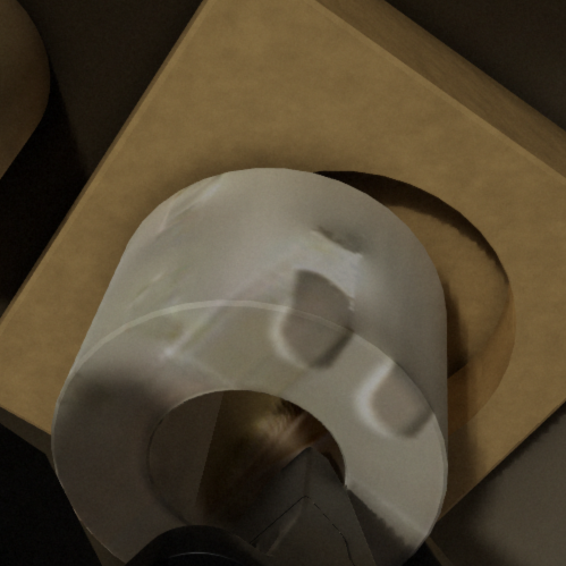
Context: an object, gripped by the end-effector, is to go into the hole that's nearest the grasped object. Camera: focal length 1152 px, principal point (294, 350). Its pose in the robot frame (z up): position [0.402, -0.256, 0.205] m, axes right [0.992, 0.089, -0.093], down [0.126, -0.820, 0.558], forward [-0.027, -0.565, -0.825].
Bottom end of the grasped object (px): (278, 320)
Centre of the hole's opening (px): (340, 328)
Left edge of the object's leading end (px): (114, 294)
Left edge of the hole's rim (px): (169, 302)
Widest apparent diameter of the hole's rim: 346 px
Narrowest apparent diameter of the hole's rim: 290 px
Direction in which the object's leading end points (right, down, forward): [0.10, -0.56, 0.82]
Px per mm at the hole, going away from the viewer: 4.5
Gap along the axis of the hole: 0.0071 m
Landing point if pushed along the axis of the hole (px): (282, 299)
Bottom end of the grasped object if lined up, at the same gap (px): (338, 350)
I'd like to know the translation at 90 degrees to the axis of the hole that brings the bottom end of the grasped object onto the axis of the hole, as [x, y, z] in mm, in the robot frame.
[11.4, -4.8, 0.0]
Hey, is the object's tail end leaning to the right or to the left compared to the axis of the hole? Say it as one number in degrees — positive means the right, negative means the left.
-1
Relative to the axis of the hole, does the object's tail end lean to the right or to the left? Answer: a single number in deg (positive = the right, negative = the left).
-1
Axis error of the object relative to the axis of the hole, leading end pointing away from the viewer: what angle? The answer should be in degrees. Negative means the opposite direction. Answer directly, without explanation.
-1
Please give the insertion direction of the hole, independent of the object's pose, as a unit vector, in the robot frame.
[0.00, 0.00, -1.00]
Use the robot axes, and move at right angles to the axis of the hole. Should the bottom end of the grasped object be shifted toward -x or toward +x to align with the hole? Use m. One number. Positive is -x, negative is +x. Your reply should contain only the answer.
-0.0114
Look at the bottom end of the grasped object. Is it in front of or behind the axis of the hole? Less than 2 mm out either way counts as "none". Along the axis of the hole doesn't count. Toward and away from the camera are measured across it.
In front
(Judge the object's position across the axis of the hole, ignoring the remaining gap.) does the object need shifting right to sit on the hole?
yes
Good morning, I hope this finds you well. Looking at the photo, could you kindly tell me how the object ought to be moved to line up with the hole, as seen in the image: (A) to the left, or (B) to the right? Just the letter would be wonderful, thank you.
B
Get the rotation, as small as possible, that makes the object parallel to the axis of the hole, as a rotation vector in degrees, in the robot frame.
[-1, 1, 0]
